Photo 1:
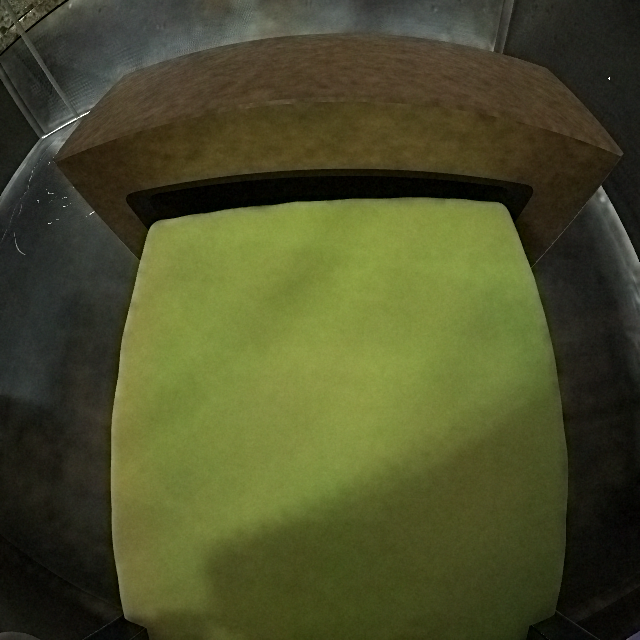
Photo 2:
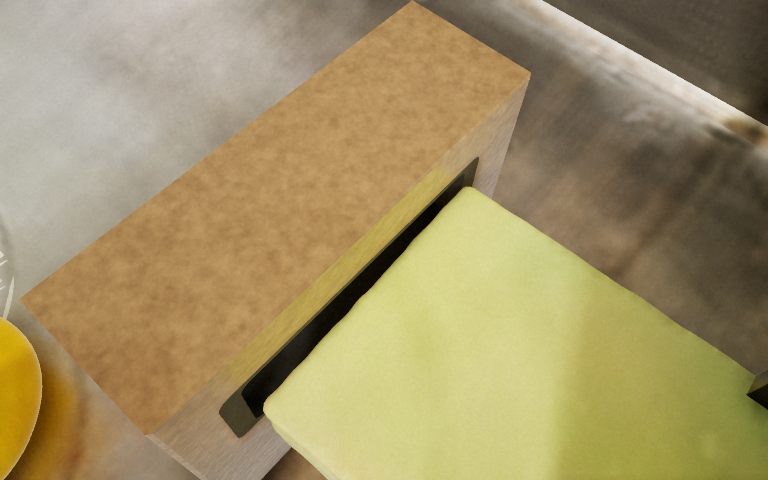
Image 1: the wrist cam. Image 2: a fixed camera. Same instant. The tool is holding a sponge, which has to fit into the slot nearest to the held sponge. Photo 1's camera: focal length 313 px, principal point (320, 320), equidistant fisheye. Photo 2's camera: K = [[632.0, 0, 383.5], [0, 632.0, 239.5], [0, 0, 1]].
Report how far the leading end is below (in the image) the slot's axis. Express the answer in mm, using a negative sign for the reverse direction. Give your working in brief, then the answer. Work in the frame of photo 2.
Leading end at (370, 299), slot at (364, 291)
Gap along the axis ≈ 2.0 mm
Pushed straight in, it lands at (364, 294)
Its miss has a component of 2.0 px down in the image
Scale that way ≈ 4.42 px/mm
Offset = 2.0 / 4.42 = 0.5 mm
Answer: 0.5

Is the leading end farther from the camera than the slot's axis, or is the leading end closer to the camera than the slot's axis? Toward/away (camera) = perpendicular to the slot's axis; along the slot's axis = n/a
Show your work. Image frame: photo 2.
Photo 2: leading end at (370, 299), slot at (364, 291)
Photo 1: leading end at (327, 229), slot at (327, 217)
Let g be the gap along the axis, d the offset away from photo 2's camera, and s the offset downward in photo 2
s ≈ 0.5 mm
In photo 2 it looks 2.3 mm out along the axis: 0.96 g + 0.29 d = 2.3
In photo 1 it looks 2.5 mm out along the axis: 0.76 g + 0.61 d + 0.24 s = 2.5
Solving: g = 2.0 mm, d = 1.5 mm
Answer: Farther

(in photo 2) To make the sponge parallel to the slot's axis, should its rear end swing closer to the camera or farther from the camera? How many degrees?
1° closer

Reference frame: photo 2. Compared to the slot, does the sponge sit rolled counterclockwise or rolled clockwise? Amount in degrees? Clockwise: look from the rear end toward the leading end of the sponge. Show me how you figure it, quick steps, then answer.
Across its leading end, its midline runs from (264, 416) to (459, 202)
Matched to the slot, that would run from (263, 416) to (459, 204)
So it's rolled about 1° counterclockwise
Answer: 1° counterclockwise
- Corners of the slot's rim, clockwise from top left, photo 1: (145, 195), (512, 188), (474, 252), (186, 255)
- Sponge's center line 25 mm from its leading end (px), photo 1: (332, 353)
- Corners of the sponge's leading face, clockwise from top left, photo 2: (465, 179), (454, 223), (270, 427), (256, 404)
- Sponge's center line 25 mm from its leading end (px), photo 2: (459, 368)
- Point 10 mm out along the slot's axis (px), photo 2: (397, 319)
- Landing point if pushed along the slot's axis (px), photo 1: (327, 222)

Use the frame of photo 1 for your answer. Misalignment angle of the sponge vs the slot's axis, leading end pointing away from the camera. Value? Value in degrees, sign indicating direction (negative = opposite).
0

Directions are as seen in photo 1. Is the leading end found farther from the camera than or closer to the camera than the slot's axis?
Farther
